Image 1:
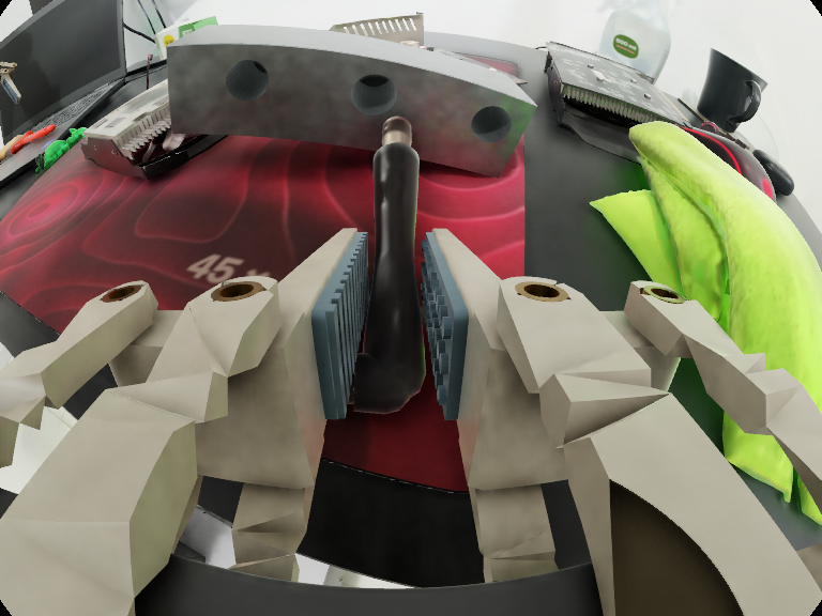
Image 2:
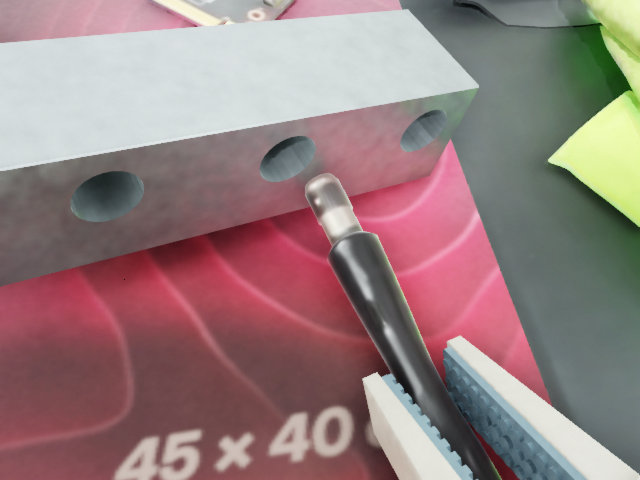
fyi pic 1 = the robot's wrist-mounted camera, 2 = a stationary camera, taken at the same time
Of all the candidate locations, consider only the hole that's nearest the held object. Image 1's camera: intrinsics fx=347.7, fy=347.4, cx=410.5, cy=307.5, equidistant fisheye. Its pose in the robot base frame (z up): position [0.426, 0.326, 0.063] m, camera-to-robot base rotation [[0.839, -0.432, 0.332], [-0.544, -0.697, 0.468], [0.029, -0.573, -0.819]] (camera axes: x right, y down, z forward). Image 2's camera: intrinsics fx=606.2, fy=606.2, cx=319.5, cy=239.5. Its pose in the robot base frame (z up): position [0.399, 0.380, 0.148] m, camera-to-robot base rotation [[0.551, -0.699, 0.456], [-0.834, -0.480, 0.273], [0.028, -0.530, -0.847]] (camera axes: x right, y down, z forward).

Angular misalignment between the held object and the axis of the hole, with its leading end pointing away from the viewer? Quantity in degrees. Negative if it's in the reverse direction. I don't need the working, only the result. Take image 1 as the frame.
-8
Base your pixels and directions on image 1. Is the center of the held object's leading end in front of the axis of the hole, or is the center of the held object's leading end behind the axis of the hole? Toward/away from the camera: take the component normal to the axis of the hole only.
behind
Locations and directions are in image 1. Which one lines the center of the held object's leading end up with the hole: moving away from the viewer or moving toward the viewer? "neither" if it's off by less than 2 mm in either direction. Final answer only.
toward
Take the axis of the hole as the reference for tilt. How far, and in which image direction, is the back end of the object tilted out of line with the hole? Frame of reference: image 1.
5° to the left
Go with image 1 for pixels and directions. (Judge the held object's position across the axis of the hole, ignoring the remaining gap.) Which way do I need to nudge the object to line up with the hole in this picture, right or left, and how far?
Left, 8.3 mm
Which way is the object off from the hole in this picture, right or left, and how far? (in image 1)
Right, 8.3 mm
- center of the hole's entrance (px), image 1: x=373, y=95
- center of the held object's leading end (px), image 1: x=397, y=125
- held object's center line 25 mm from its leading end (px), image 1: x=395, y=163
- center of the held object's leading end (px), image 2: x=319, y=182
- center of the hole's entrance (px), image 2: x=288, y=159
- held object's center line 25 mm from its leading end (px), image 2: x=353, y=252
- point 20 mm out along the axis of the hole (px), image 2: x=321, y=211
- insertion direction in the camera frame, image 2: [-0.47, -0.75, 0.46]
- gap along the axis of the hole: 2.7 mm
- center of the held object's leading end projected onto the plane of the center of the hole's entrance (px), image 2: x=314, y=175
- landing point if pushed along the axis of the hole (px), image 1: x=396, y=122
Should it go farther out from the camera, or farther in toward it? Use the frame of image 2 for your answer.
Farther in toward the camera, 14.9 mm.
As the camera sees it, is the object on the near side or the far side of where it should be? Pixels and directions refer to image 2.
the far side
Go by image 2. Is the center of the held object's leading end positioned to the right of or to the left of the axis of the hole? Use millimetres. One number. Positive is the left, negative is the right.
-4.0
